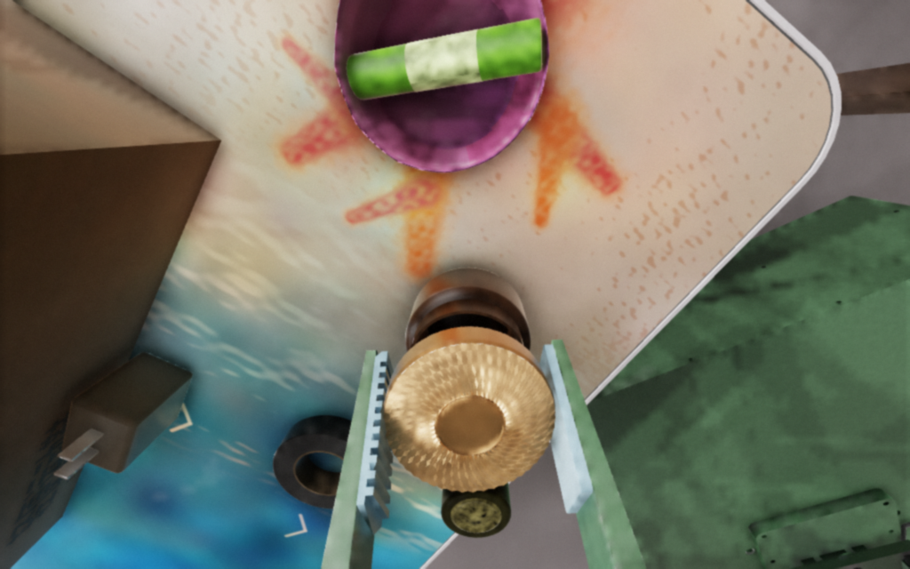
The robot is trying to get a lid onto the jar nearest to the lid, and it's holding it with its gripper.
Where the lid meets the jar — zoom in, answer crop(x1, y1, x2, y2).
crop(350, 230, 640, 520)
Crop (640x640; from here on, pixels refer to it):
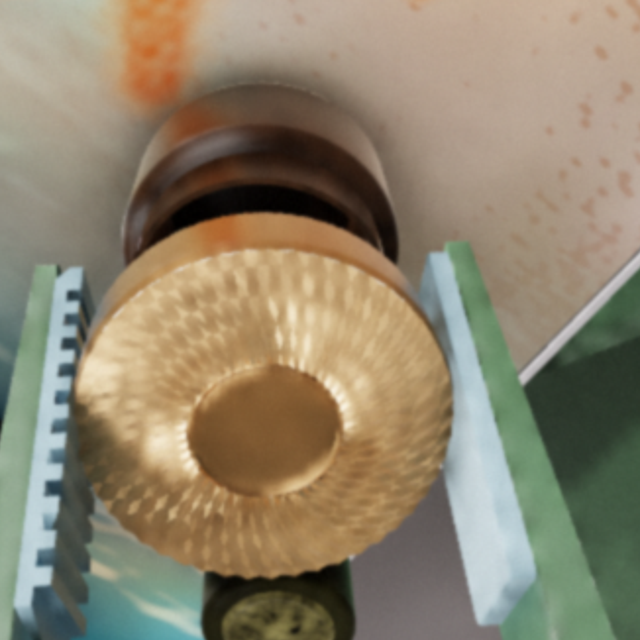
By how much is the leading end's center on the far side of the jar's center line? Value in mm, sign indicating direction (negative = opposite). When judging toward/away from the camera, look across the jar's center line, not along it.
-0.1
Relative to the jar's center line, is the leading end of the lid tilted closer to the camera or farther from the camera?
farther
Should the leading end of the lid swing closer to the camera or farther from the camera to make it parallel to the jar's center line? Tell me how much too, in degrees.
7 degrees closer
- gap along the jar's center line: 22.2 mm
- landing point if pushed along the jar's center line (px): [260, 292]
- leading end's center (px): [259, 376]
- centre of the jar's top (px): [259, 292]
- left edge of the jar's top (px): [129, 290]
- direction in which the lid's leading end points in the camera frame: [-0.02, -0.27, 0.96]
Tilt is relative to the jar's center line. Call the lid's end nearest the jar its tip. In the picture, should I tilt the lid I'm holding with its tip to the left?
No
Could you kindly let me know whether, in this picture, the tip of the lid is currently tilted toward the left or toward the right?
The tip is tilted toward the left.
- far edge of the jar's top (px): [258, 395]
